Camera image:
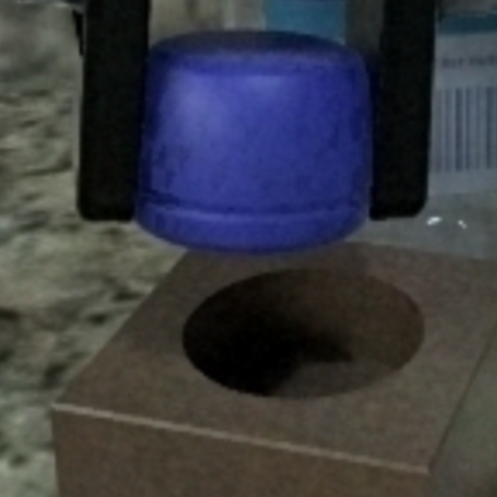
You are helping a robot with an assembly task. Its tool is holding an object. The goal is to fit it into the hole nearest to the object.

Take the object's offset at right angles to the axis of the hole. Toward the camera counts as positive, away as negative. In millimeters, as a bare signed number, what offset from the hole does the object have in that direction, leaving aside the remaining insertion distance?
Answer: 3.4
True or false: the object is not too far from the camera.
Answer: True
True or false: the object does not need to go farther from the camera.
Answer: False
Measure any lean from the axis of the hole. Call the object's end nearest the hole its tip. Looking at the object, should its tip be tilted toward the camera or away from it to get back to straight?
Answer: away
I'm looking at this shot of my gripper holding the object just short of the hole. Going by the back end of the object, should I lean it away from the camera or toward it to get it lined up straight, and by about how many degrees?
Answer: Toward the camera, 10°
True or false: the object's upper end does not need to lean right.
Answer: true
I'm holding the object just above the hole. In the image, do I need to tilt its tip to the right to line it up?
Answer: Yes
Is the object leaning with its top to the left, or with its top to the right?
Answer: Top to the right
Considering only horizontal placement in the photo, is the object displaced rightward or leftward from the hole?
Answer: It's displaced leftward.
